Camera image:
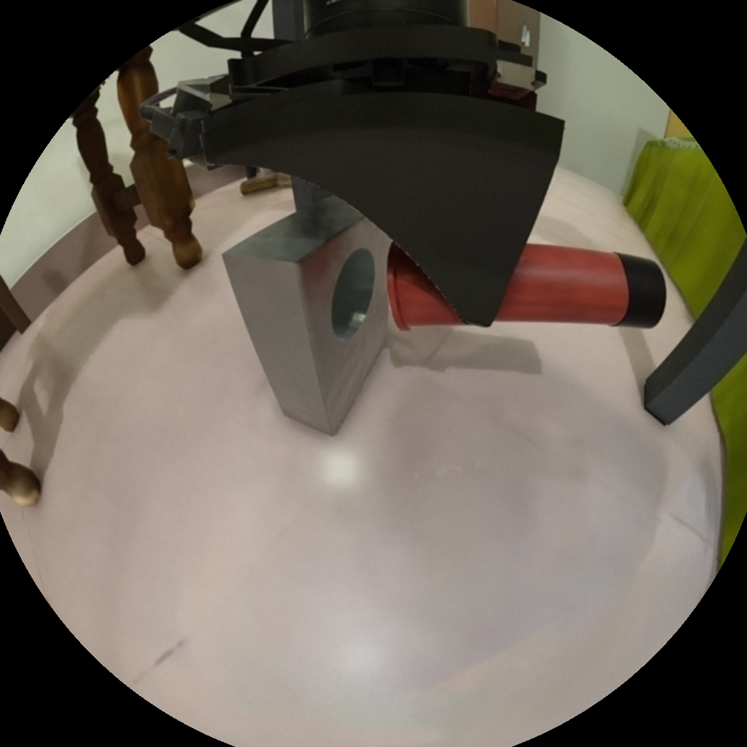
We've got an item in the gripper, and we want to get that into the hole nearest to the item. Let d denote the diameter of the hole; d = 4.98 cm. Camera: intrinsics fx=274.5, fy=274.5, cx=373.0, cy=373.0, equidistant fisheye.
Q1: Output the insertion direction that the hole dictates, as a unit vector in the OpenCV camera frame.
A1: [-0.92, -0.31, 0.25]

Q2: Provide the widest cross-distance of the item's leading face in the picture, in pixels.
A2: 95 px

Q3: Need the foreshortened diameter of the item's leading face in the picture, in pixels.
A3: 26 px

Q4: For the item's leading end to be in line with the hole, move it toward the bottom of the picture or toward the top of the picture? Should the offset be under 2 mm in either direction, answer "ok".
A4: Down

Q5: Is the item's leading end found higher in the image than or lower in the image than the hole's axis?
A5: Higher

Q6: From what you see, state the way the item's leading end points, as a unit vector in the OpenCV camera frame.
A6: [-0.93, -0.03, 0.36]

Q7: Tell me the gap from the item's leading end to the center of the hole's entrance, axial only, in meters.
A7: 0.0221 m

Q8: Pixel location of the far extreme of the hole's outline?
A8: (371, 296)

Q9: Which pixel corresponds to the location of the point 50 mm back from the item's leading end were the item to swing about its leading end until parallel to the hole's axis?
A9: (501, 313)

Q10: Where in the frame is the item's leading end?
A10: (400, 284)

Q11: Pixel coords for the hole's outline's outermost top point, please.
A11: (367, 248)

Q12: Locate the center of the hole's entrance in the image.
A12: (355, 294)

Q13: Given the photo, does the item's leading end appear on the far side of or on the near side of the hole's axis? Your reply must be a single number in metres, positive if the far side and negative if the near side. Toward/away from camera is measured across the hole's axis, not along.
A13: -0.0013

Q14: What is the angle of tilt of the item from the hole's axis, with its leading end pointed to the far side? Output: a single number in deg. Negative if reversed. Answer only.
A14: 2.5

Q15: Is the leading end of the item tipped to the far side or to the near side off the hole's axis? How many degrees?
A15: Far side, 2.5°

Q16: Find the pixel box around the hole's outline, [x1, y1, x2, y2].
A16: [331, 247, 374, 340]
